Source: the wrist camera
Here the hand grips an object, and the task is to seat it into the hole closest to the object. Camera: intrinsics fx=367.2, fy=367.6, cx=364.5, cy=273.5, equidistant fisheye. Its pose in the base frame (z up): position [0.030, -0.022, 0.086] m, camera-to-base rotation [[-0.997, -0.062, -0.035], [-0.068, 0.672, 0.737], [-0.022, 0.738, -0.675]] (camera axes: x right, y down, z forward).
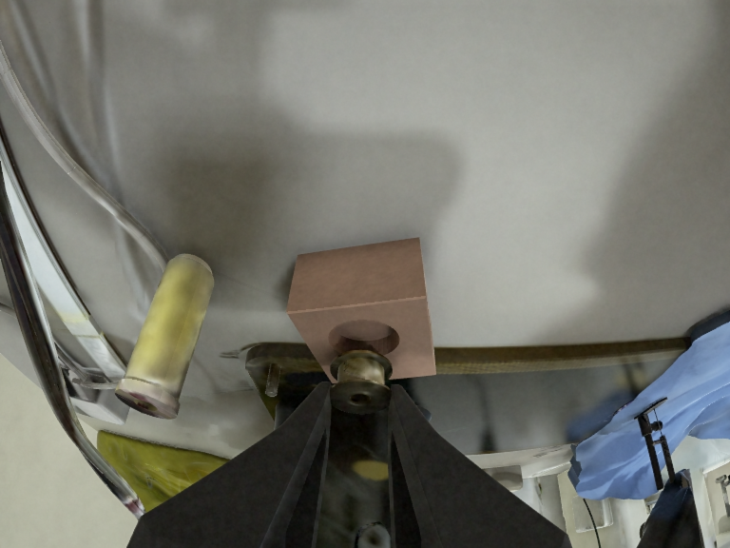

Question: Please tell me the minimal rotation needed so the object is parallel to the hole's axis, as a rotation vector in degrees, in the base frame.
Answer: [-7, -1, 0]
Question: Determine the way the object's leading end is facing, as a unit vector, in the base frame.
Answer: [-0.01, 0.13, -0.99]
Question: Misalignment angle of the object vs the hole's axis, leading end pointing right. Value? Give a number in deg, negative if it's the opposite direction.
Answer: 0.3
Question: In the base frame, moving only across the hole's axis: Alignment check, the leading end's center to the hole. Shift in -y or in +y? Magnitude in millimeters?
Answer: -y, 9 mm
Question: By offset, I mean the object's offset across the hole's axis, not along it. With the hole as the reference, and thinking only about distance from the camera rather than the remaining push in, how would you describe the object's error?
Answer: Further from the camera than the target
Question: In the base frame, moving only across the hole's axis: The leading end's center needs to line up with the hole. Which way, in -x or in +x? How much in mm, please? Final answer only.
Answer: 0 mm
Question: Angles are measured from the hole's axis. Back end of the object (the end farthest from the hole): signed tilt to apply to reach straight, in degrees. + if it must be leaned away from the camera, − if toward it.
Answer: 7.3°
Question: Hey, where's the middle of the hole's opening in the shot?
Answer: (363, 340)
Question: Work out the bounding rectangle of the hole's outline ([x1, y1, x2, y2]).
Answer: [328, 320, 399, 358]
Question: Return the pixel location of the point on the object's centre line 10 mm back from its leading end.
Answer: (360, 394)
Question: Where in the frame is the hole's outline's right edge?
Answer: (399, 341)
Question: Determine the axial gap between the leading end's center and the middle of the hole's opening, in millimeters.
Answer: 5 mm
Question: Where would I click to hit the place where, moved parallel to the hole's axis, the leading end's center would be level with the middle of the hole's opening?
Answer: (361, 355)
